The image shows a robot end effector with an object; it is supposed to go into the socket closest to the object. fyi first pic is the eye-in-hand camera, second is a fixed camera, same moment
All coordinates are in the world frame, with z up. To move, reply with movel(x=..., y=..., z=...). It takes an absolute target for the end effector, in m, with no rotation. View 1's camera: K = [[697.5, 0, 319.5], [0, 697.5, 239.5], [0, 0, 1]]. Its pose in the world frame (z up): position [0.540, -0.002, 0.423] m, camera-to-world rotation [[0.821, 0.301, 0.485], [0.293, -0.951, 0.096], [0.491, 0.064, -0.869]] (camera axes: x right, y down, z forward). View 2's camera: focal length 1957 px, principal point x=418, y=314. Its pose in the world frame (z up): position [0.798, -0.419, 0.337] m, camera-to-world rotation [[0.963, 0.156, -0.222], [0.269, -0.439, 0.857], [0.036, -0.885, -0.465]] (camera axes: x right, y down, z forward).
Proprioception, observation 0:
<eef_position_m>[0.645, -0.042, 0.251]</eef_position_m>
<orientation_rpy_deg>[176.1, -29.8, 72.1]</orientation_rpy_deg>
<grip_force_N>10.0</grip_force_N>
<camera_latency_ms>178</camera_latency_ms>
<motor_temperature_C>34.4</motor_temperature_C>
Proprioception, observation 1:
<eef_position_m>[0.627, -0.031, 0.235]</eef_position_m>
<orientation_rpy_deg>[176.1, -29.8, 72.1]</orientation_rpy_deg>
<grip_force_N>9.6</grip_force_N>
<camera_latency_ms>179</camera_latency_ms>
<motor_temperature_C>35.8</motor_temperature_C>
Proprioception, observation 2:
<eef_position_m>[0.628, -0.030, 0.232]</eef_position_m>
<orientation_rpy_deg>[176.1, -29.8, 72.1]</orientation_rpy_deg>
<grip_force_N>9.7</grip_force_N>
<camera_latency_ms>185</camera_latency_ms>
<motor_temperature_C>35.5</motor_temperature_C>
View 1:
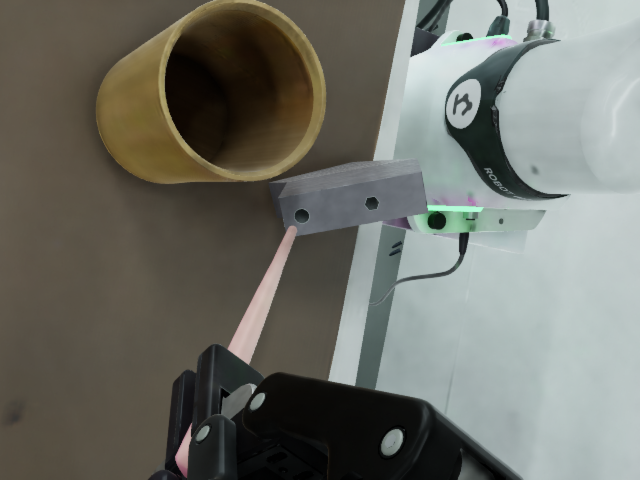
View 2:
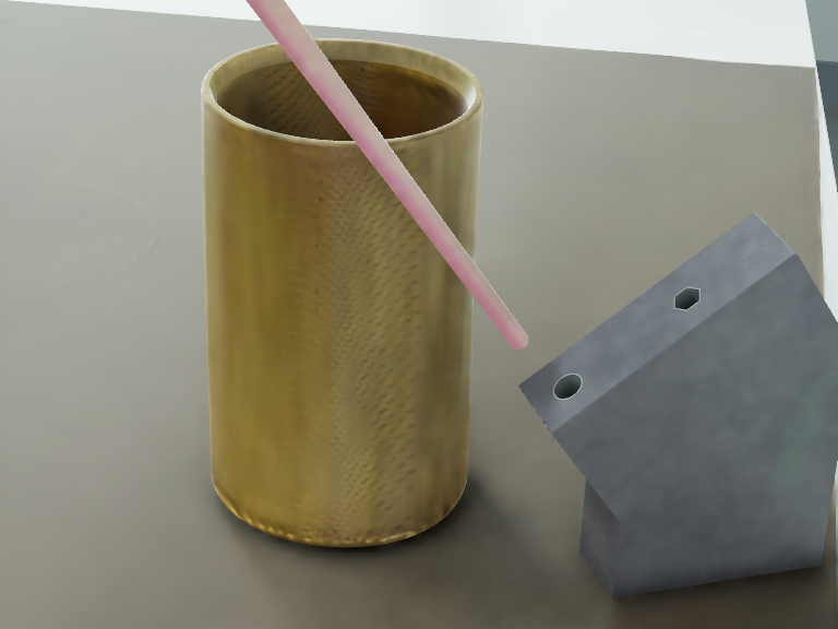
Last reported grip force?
9.7 N
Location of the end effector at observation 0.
[0.645, -0.042, 0.251]
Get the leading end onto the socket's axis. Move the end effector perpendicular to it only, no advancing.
movel(x=0.629, y=-0.028, z=0.234)
